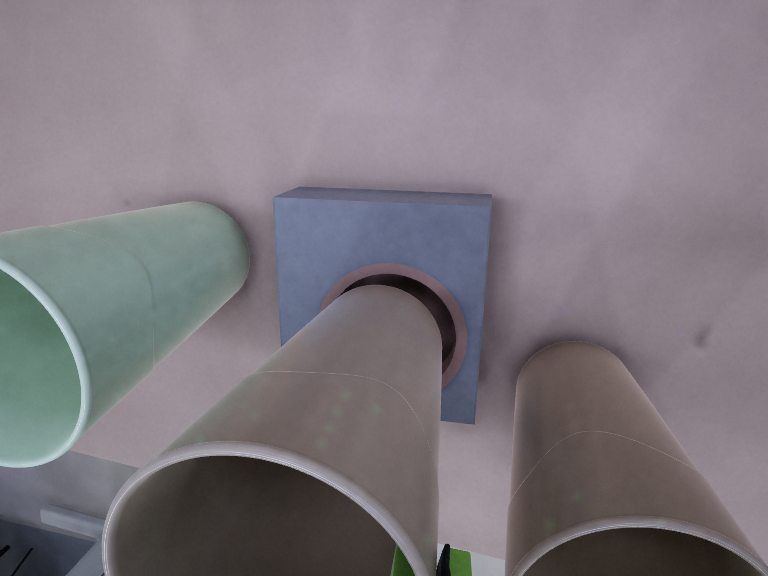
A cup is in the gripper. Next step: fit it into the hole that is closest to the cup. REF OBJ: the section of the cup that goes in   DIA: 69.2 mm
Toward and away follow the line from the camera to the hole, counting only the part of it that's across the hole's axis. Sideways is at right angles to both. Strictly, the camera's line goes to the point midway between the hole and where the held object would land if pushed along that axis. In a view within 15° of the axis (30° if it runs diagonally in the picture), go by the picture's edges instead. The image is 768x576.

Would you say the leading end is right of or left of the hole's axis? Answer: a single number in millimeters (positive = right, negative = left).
-3
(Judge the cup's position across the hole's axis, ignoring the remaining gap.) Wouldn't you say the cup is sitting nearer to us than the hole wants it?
No
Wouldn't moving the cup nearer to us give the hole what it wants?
Yes
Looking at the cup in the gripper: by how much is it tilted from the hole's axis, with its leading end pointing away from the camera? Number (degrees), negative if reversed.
0
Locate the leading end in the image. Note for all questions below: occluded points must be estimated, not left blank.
(380, 342)
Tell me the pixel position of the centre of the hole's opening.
(390, 336)
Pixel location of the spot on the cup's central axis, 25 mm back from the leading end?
(370, 363)
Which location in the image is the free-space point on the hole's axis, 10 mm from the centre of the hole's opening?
(386, 343)
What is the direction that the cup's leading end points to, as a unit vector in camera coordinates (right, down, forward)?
[0.19, -0.31, 0.93]
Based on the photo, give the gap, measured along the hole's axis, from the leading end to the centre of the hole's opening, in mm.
5
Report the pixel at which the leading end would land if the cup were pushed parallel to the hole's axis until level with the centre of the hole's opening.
(382, 338)
